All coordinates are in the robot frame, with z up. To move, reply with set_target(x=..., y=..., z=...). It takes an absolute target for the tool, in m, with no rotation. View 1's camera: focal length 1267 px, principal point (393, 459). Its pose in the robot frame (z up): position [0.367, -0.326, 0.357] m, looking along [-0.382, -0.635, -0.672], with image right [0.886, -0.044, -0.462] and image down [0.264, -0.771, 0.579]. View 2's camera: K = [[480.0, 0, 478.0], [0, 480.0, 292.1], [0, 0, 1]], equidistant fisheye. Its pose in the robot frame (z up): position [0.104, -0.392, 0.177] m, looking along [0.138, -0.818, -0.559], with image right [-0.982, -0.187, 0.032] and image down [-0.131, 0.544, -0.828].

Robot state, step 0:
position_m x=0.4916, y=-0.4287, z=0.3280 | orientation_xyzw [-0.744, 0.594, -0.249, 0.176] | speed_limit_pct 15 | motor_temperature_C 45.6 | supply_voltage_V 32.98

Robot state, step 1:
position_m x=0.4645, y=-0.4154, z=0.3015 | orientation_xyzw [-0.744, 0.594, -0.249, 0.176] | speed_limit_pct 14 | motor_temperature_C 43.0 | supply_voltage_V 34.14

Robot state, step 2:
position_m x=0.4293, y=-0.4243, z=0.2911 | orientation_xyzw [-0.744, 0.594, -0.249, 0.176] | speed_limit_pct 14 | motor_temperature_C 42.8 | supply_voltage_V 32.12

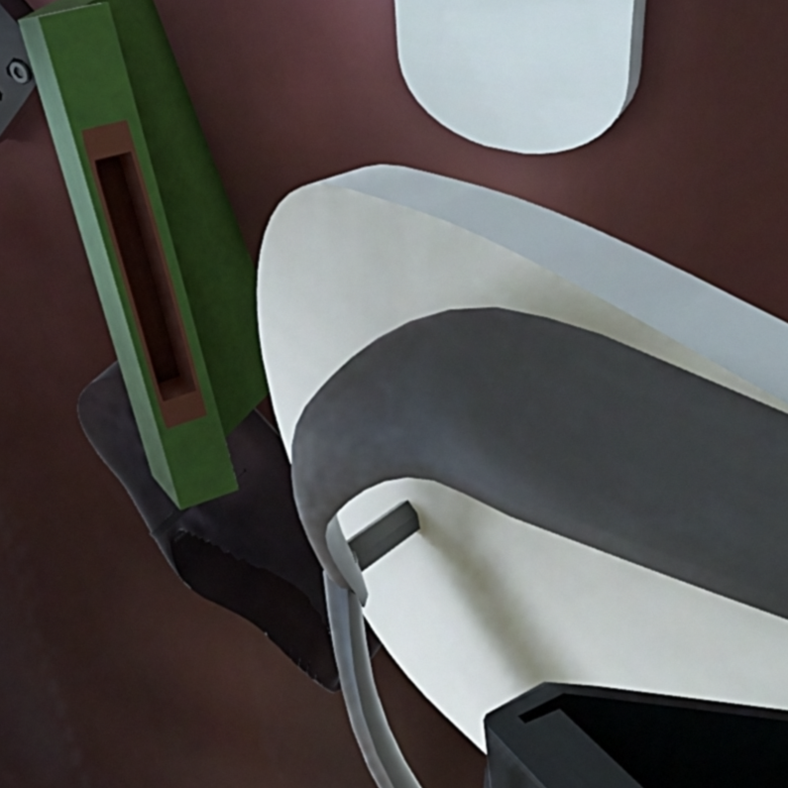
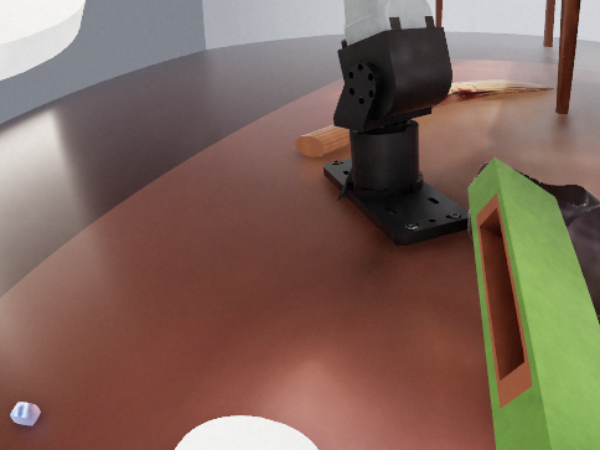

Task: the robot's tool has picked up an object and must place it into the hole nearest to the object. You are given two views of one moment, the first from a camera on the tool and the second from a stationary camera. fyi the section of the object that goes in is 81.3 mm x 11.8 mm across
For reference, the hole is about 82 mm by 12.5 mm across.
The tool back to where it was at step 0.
set_target(x=0.4916, y=-0.4287, z=0.3280)
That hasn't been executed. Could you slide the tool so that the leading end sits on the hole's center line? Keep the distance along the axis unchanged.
set_target(x=0.4370, y=-0.4334, z=0.2857)
